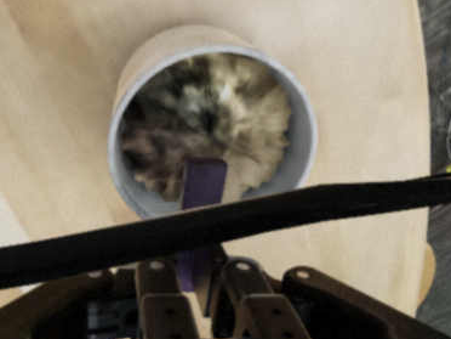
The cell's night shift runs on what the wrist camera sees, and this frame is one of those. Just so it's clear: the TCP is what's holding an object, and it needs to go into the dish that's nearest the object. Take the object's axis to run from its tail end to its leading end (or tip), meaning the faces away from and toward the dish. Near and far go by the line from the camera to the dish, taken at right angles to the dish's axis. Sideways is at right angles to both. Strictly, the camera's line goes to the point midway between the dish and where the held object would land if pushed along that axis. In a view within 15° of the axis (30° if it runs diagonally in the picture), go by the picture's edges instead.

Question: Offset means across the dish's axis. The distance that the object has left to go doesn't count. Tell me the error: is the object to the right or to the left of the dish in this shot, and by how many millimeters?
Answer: To the left, 17 millimeters

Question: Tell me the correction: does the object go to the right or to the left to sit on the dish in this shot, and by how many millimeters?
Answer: To the right, 17 millimeters

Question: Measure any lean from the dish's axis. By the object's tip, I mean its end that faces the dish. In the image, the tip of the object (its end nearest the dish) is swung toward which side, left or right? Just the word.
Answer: left

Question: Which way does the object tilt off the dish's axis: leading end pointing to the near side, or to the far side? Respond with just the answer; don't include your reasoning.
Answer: Far side

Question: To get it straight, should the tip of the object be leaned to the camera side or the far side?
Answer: Lean it 7° to the camera side.

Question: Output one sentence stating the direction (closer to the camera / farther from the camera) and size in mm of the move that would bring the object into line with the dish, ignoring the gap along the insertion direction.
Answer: Move it 19 mm closer to the camera.

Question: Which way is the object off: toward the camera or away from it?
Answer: Away from the camera, 19 mm.

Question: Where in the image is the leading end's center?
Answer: [193, 224]

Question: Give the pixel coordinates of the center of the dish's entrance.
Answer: [217, 153]

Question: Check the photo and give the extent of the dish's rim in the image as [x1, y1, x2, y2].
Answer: [114, 52, 310, 234]

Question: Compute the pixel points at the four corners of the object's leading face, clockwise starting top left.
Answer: [185, 155], [223, 159], [199, 282], [165, 280]

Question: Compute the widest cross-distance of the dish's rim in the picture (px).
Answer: 200 px

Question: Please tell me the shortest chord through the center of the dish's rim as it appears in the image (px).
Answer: 177 px

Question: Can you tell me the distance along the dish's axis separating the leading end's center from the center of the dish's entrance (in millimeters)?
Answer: 13 mm

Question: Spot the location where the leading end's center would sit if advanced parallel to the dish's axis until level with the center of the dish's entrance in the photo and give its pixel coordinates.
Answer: [189, 205]
